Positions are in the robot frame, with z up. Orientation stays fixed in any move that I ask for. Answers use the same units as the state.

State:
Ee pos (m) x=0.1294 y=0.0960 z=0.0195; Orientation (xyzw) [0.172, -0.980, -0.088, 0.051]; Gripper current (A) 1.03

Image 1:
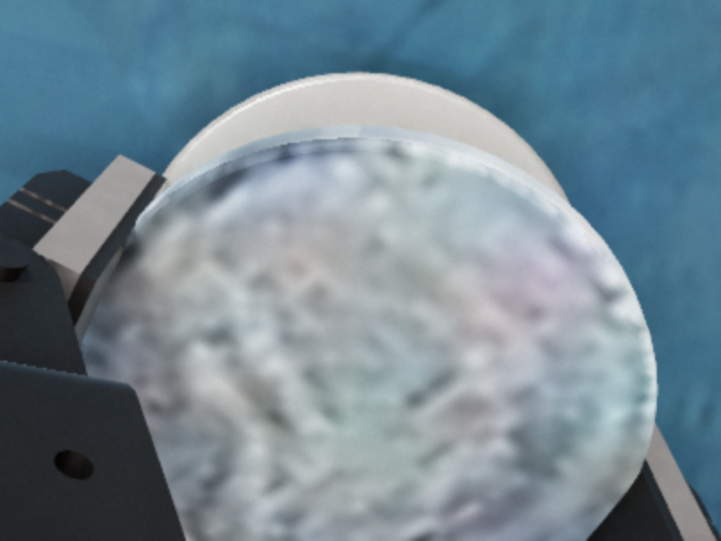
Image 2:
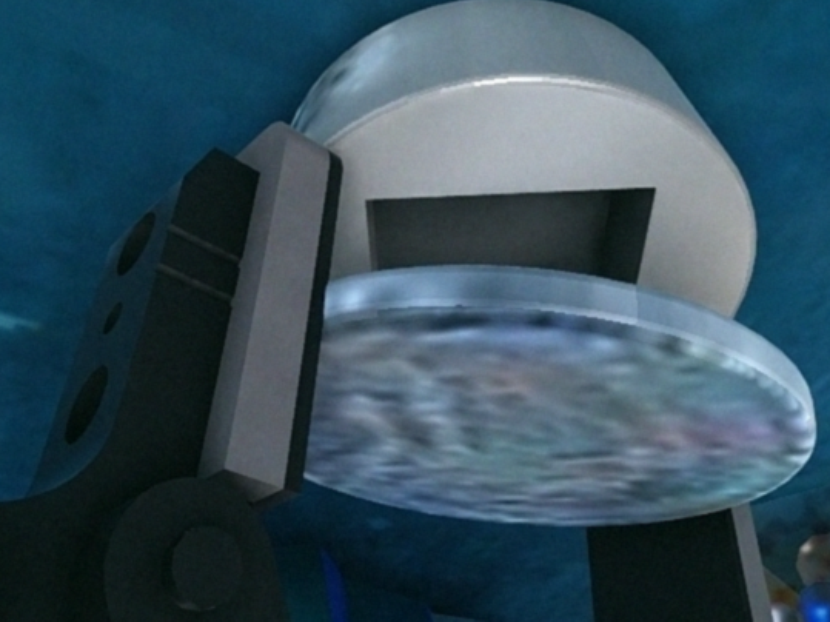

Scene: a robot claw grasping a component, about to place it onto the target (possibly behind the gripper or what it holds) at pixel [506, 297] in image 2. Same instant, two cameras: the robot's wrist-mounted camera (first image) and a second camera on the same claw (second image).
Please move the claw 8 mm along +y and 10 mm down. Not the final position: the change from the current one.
x=0.0000 y=0.0080 z=-0.0100
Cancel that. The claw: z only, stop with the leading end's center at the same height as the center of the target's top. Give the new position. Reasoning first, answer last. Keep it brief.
Now at x=0.1294 y=0.0960 z=0.0195
Move by x=0.0000 y=0.0000 z=-0.0122
x: 0.1294 + 0.0000 = 0.1294
y: 0.0960 + 0.0000 = 0.0960
z: 0.0195 - 0.0122 = 0.0073
So: x=0.1294 y=0.0960 z=0.0073
